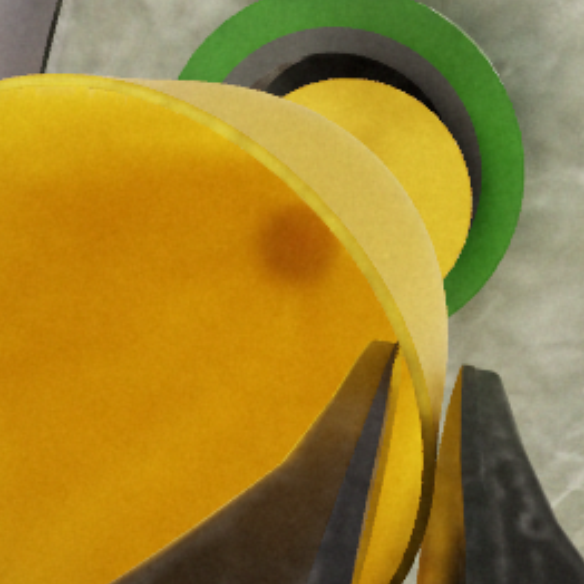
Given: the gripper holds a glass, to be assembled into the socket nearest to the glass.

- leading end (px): (348, 200)
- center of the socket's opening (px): (333, 174)
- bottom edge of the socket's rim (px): (334, 289)
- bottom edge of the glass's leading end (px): (347, 317)
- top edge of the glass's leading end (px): (349, 78)
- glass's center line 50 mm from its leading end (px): (309, 233)

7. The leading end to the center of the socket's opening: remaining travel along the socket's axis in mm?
Unclear when looking along the axis: roughly 1 to 28 mm. A side view would settle it.
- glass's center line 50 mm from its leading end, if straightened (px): (317, 243)
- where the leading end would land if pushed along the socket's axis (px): (354, 193)

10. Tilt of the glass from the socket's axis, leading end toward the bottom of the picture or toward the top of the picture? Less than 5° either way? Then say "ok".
ok

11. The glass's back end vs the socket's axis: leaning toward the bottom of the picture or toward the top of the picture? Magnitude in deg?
up, 3°

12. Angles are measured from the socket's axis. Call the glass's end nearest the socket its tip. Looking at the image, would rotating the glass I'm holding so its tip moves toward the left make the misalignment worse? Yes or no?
No

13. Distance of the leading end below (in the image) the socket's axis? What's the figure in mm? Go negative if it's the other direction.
6.0
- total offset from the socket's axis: 9.0 mm
